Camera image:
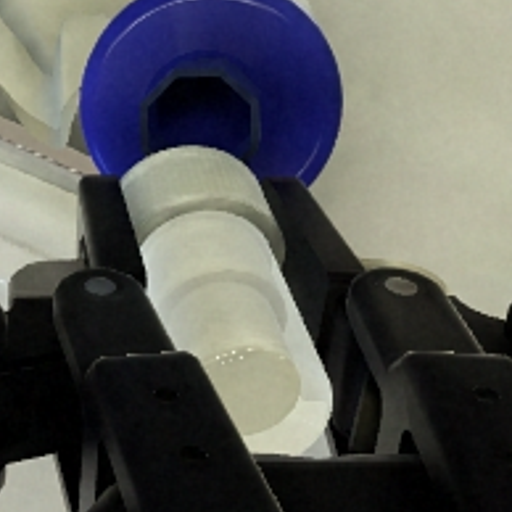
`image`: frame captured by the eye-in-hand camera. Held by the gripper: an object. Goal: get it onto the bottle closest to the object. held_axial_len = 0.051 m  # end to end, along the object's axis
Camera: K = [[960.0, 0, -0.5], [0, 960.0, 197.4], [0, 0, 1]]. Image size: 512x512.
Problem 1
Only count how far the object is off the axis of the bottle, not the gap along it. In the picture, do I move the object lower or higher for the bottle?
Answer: Move it higher in the picture.

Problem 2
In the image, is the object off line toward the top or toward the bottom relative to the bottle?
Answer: Toward the bottom

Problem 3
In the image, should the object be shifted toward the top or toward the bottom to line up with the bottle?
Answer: Toward the top

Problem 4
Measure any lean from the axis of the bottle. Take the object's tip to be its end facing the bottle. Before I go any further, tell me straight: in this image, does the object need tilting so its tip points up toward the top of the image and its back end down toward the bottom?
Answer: No

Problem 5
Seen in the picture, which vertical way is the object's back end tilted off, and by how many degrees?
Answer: Down, 13.9°

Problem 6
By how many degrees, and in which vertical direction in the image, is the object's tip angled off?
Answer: 13.9° up

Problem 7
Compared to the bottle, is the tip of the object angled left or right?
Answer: Left.

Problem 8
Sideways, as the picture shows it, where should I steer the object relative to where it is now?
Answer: Further right

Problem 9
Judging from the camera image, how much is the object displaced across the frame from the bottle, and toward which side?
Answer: 1.4 mm toward the left

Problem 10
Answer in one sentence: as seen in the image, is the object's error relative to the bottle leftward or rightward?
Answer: Its error is leftward.
